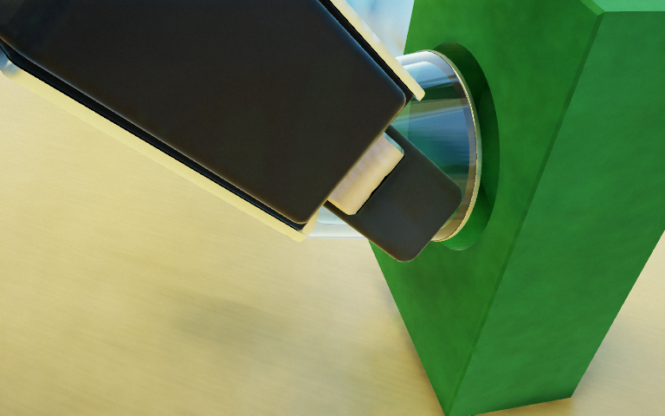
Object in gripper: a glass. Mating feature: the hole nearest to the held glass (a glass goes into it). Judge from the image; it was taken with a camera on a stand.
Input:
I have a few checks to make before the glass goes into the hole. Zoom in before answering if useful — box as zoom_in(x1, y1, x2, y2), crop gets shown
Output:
zoom_in(200, 0, 600, 400)
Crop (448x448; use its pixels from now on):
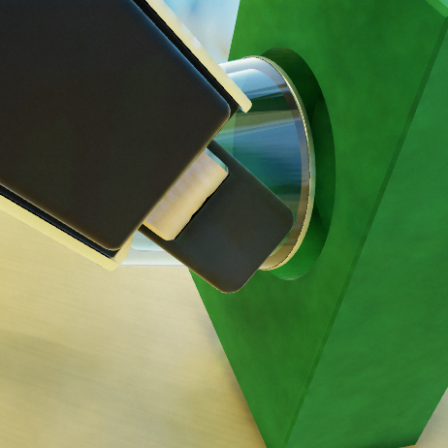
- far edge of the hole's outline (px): (233, 167)
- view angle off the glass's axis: 61°
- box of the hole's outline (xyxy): [233, 47, 335, 279]
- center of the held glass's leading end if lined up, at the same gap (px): (258, 166)

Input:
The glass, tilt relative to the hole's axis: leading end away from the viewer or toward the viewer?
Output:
away

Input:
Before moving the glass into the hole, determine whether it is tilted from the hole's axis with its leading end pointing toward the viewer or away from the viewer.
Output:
away

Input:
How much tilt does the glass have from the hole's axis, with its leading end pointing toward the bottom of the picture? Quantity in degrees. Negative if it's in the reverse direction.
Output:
-1

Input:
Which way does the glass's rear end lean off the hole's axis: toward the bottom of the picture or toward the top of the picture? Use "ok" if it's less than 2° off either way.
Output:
ok

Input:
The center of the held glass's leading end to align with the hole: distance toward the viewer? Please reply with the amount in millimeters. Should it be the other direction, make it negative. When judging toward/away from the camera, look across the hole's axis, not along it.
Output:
1.0

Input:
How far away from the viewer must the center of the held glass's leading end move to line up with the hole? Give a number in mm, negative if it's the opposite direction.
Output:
-1.0
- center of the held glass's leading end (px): (256, 164)
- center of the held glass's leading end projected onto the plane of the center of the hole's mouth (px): (275, 163)
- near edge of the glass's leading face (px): (316, 159)
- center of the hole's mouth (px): (277, 165)
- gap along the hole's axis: 4.7 mm
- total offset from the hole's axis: 1.1 mm
